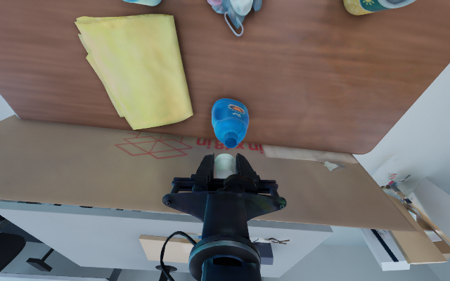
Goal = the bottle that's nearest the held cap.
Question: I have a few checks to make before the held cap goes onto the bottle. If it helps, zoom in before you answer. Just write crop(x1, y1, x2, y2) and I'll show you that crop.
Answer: crop(180, 110, 280, 210)
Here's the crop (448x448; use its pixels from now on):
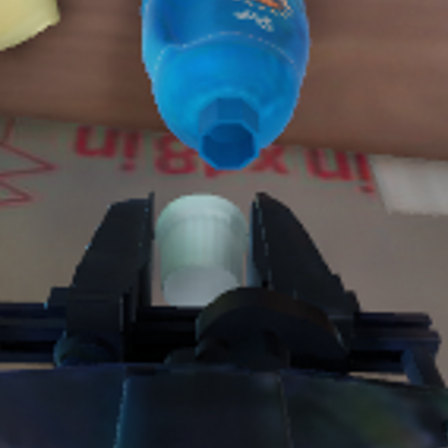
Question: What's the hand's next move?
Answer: Move the held cap 8.0 mm right and 8.3 mm towards the camera. Then slide it straight on.
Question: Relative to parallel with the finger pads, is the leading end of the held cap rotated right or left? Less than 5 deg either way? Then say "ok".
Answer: ok
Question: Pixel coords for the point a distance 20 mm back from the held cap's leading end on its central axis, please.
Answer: [201, 280]
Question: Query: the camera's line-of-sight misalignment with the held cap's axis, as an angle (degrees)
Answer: 44 deg
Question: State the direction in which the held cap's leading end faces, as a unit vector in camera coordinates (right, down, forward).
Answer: [0.01, -0.58, 0.81]
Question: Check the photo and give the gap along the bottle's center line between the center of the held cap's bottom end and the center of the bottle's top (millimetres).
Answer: 28.1 mm
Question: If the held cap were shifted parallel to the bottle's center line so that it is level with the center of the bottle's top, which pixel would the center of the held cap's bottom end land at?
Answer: [203, 166]
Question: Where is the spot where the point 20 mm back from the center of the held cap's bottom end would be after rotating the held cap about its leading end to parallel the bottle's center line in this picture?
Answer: [200, 280]
